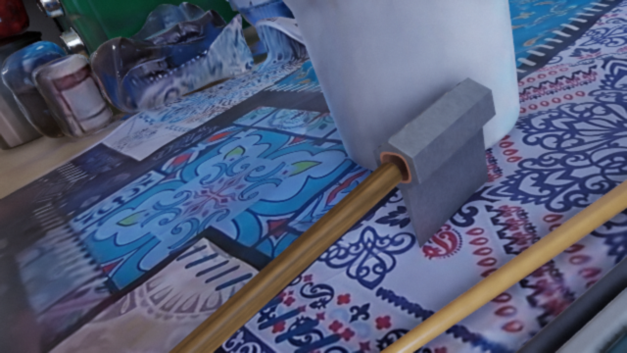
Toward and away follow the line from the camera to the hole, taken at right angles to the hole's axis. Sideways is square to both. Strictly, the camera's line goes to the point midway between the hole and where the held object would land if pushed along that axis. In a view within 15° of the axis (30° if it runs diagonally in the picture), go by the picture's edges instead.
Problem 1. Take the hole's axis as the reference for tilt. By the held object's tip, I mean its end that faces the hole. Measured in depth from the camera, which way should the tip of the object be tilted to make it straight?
Away from the camera
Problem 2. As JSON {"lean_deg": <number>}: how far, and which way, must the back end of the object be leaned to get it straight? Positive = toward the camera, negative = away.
{"lean_deg": 10}
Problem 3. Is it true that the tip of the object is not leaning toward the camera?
No
